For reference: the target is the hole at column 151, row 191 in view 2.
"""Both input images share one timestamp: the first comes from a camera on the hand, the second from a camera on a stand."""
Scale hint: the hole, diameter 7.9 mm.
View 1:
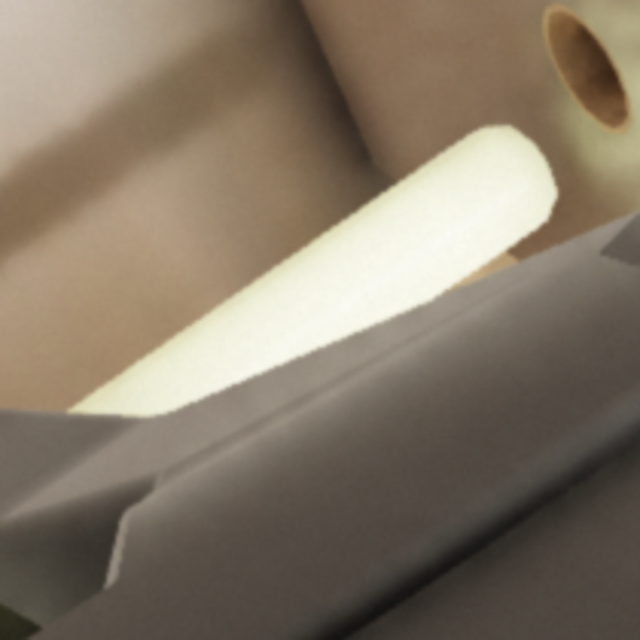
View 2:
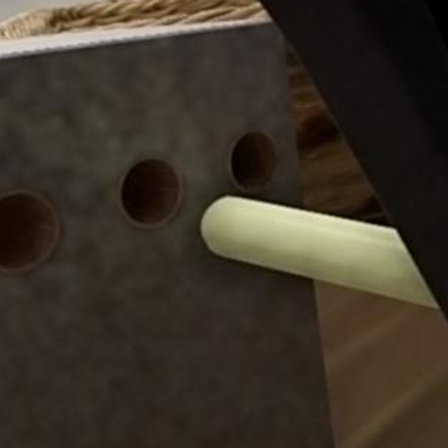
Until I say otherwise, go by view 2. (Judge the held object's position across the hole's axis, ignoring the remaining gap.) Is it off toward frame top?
No
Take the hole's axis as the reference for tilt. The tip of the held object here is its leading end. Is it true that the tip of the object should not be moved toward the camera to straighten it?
Yes
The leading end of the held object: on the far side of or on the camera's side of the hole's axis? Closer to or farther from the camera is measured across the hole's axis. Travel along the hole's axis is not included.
far side
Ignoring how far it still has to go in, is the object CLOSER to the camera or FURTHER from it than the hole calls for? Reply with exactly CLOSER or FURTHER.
FURTHER
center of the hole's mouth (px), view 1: (586, 70)
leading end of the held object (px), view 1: (537, 157)
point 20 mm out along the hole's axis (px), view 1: (303, 236)
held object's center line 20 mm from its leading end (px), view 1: (278, 333)
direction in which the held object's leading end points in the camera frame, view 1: [0.83, -0.56, 0.06]
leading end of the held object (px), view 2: (215, 223)
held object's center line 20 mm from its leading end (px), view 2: (340, 251)
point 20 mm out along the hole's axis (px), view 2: (259, 211)
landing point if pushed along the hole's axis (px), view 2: (201, 220)
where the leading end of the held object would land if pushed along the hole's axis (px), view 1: (573, 136)
